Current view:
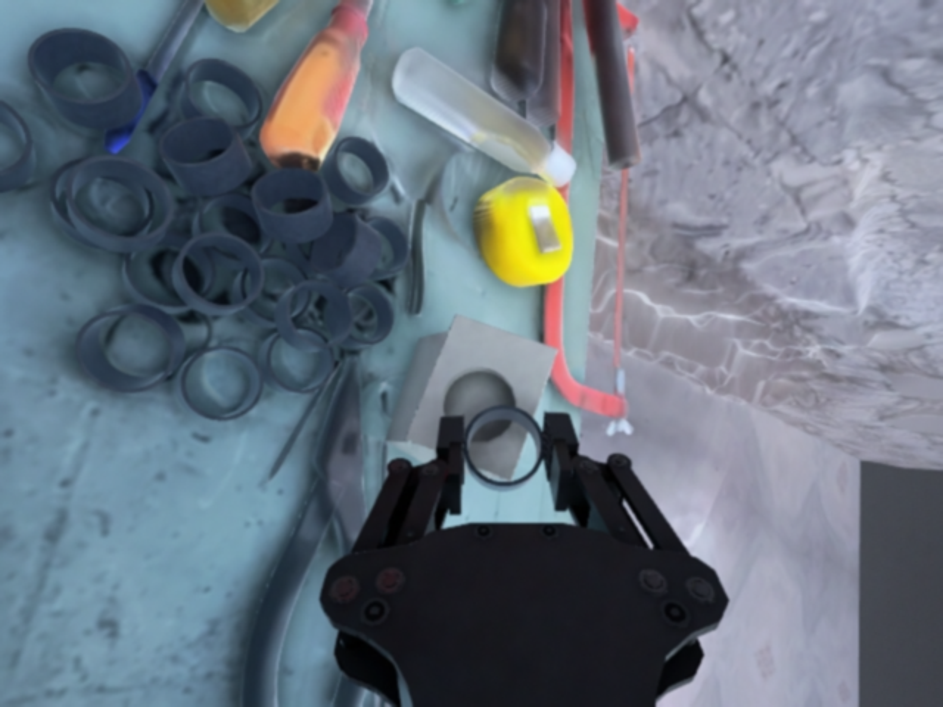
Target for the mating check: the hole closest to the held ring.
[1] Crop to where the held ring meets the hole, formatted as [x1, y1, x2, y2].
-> [320, 300, 630, 610]
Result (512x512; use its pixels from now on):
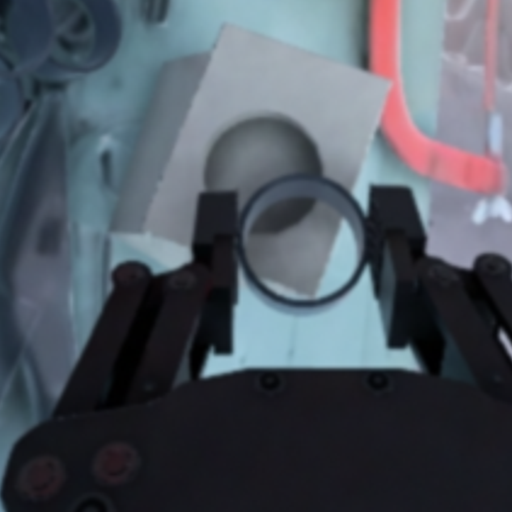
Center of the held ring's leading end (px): [300, 251]
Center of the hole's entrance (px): [261, 171]
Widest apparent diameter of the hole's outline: 125 px
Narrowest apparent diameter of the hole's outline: 123 px
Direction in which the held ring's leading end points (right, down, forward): [0.02, 0.39, 0.92]
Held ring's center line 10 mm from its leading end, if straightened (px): [300, 249]
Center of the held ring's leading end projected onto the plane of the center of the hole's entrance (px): [301, 253]
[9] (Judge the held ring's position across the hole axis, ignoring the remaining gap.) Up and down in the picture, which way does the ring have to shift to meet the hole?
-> Up
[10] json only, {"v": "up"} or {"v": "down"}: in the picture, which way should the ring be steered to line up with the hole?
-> {"v": "up"}
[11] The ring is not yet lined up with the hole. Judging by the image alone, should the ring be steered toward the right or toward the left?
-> Toward the left
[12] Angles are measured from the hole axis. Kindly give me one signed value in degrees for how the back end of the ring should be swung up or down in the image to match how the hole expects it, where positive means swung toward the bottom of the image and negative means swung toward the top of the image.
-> +9°
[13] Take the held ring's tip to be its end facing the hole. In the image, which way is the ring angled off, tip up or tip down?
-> Tip down
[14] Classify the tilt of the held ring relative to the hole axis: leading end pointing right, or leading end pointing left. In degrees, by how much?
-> 3 degrees left
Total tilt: 10 degrees
